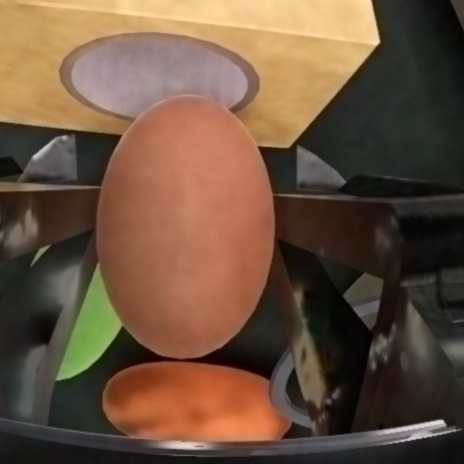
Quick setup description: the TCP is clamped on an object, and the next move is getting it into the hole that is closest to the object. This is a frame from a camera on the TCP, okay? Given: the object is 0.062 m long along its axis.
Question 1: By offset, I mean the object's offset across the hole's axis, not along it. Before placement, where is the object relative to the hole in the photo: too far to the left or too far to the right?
It's too far to the right.
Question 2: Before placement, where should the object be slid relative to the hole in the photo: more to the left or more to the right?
It should be slid more to the left.
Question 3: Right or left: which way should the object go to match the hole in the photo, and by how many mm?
Left, 8 mm
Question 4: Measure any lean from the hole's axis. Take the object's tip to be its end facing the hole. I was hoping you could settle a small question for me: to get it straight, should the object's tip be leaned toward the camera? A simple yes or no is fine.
No
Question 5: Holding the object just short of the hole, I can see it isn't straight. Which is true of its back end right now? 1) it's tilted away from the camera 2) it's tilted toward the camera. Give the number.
1
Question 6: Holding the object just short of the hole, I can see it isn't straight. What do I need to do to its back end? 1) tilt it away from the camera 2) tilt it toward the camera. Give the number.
2
